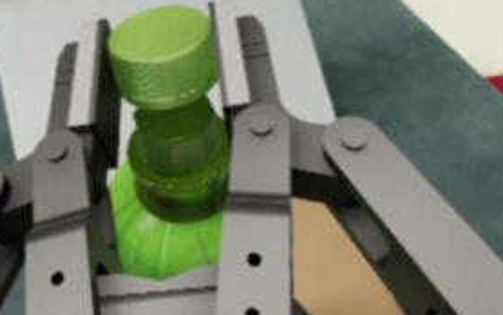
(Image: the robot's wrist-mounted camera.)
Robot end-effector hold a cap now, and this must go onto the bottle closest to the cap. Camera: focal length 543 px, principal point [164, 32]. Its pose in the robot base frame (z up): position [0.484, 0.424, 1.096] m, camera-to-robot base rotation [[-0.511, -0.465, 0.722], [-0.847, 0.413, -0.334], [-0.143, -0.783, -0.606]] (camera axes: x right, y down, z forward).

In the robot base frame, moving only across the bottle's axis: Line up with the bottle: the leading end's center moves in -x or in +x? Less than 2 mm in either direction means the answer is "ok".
-x

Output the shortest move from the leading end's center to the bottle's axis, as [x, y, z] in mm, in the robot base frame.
[-3.8, 2.4, 0.0]

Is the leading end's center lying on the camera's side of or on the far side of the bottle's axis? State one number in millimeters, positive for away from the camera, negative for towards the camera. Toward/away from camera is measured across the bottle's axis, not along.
4.4

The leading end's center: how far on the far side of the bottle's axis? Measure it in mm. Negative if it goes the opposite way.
4.4

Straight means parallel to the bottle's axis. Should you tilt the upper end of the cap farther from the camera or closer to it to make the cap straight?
closer

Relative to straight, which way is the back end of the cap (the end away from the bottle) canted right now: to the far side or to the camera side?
Far side

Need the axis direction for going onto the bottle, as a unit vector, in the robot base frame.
[0.00, 0.00, -1.00]

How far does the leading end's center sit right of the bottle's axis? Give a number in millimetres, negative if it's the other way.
0.7

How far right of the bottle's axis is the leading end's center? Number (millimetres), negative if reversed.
0.7

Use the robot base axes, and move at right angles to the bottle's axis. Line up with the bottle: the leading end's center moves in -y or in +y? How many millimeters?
2.4 mm +y
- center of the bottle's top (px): [173, 113]
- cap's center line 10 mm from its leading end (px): [162, 47]
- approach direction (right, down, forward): [0.14, 0.78, 0.61]
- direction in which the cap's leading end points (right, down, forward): [0.20, 0.84, 0.51]
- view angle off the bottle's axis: 44°
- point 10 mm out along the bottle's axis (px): [169, 89]
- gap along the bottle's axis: 10.9 mm
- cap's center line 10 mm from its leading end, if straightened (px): [164, 49]
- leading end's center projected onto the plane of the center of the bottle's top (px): [174, 102]
